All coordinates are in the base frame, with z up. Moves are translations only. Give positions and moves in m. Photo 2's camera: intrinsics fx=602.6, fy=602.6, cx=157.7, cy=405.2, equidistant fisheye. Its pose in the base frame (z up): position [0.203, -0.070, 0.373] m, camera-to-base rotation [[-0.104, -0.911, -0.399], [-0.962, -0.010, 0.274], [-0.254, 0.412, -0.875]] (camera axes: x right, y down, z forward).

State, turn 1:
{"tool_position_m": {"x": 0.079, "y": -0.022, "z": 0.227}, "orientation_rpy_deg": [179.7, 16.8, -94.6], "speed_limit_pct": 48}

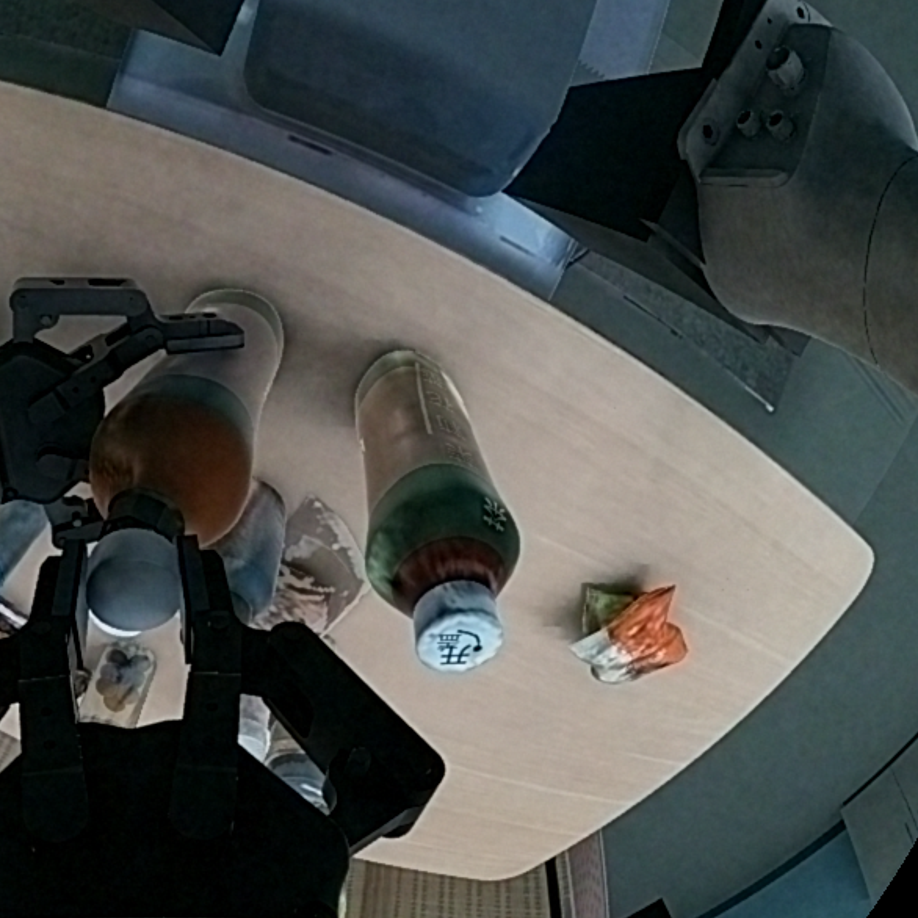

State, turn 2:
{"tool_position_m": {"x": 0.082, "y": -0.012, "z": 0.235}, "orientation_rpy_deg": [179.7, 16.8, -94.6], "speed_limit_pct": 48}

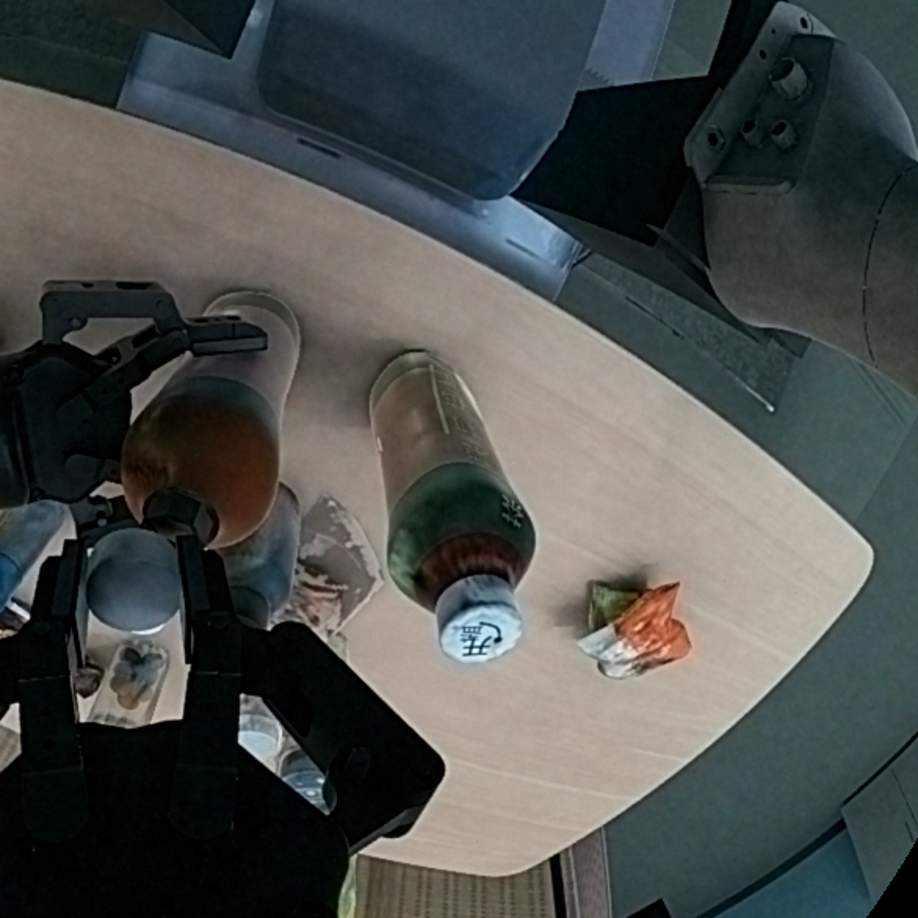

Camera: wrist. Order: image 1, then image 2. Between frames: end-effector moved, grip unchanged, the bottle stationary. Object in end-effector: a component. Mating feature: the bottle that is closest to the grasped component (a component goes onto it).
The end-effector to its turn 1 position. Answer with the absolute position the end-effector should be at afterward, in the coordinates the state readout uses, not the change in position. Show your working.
Now at {"x": 0.082, "y": -0.012, "z": 0.235}
Move by {"x": -0.003, "y": -0.010, "z": -0.008}
x: 0.082 - 0.003 = 0.079
y: -0.012 - 0.010 = -0.022
z: 0.235 - 0.008 = 0.227
=> {"x": 0.079, "y": -0.022, "z": 0.227}
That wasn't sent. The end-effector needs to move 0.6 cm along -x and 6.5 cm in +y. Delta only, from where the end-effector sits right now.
{"x": -0.006, "y": 0.065, "z": 0.000}
